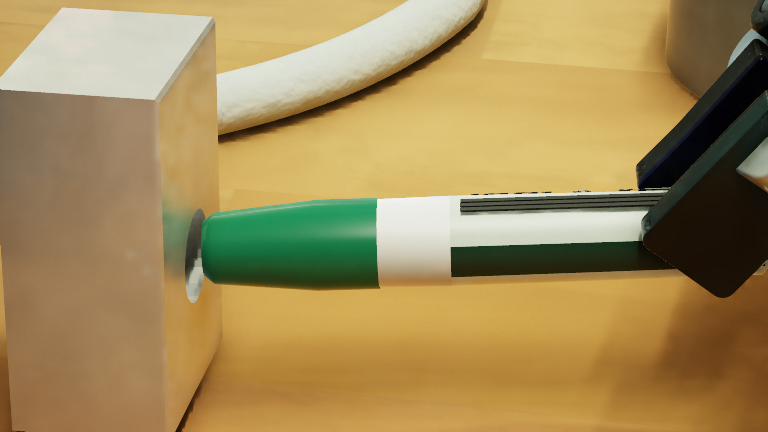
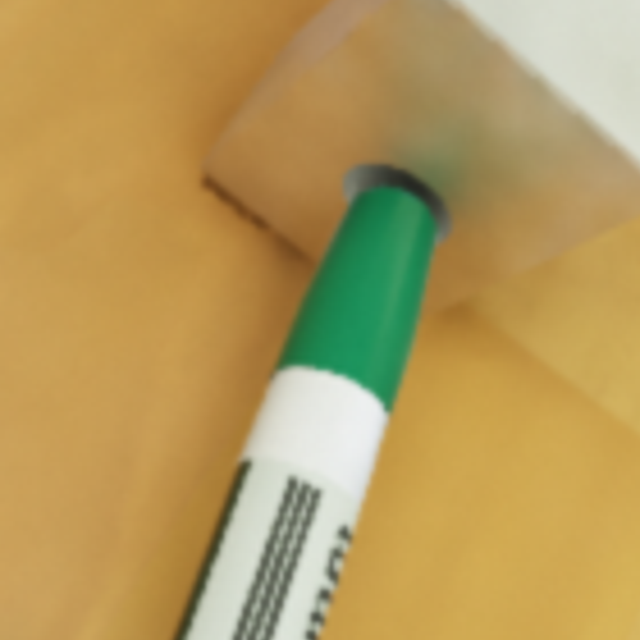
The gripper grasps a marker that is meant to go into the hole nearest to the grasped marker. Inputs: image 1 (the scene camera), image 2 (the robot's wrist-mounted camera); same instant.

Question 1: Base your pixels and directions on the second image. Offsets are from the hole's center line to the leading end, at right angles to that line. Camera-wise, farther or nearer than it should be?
Nearer
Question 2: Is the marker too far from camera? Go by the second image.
No
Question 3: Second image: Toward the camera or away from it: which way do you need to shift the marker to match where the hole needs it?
Away
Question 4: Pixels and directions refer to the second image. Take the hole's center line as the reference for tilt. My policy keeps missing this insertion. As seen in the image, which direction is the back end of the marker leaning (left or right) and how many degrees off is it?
Right, 8.0 degrees
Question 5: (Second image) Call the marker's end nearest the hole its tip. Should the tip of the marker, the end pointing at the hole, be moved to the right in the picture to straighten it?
Yes
